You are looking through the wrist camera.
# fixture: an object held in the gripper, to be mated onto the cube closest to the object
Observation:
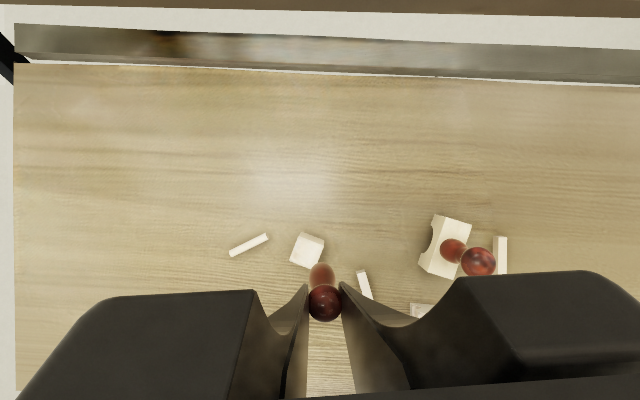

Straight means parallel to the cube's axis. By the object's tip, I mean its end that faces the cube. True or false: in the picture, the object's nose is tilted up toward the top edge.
False

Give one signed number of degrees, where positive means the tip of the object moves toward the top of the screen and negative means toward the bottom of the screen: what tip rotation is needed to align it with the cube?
5.6

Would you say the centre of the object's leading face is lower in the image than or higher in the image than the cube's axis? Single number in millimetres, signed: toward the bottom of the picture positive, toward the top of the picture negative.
-4.1

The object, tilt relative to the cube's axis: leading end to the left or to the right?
Left

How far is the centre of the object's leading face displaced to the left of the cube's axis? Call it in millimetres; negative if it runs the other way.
-17.7

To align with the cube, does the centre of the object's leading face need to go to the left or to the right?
Left

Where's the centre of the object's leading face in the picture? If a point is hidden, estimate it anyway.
(321, 273)

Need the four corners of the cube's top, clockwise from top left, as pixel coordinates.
(298, 236), (324, 246), (314, 271), (288, 261)

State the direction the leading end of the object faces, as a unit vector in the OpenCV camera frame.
[-0.03, 0.05, 1.00]

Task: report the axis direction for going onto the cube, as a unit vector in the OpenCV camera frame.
[0.03, -0.05, 1.00]

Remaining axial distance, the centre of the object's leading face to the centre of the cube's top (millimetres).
Hard to tell from this far: roughly 58 to 86 mm. A closer look would help.

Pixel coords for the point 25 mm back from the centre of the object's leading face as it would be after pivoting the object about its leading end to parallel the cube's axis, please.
(320, 286)

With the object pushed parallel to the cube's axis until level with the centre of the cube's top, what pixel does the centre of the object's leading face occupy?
(322, 249)

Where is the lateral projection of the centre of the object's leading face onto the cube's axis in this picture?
(298, 278)
